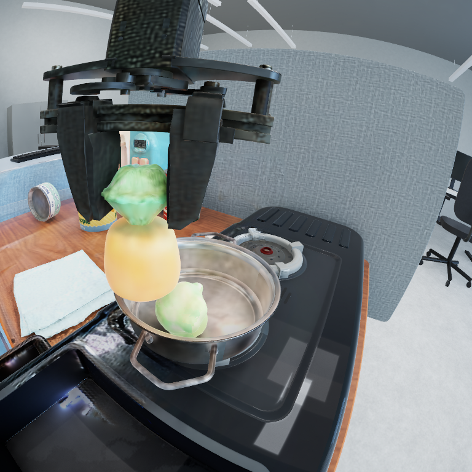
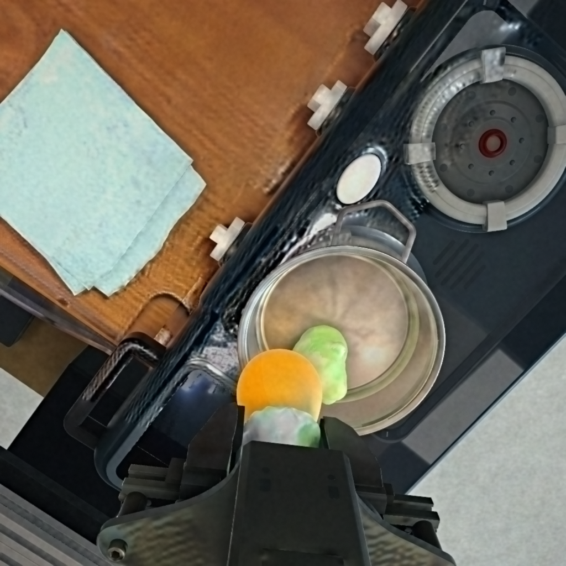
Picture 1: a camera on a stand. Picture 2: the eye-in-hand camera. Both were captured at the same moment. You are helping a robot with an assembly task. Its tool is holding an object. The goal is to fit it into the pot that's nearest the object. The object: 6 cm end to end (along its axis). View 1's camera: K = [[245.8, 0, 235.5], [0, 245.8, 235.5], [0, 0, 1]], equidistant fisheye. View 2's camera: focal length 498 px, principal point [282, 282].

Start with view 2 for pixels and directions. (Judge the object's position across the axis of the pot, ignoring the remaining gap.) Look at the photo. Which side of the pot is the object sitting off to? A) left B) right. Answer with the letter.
A
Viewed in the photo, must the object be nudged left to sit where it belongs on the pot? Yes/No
No
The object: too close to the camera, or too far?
Too far
